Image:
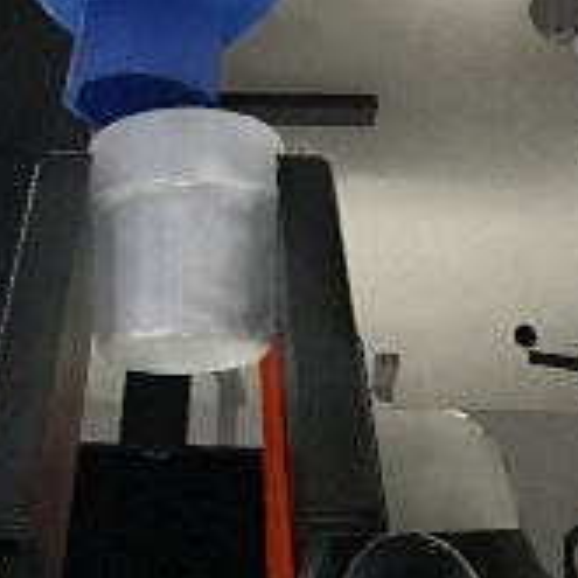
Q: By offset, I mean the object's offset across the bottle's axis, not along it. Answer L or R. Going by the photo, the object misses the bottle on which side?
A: R
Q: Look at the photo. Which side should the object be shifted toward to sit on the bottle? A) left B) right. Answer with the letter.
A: A
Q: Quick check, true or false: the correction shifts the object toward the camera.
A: True
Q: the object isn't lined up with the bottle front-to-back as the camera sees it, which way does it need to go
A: forward, toward the camera
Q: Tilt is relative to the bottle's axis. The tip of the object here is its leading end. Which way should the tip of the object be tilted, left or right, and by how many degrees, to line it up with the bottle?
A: Right, 3 degrees
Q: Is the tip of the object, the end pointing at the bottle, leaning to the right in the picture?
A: No
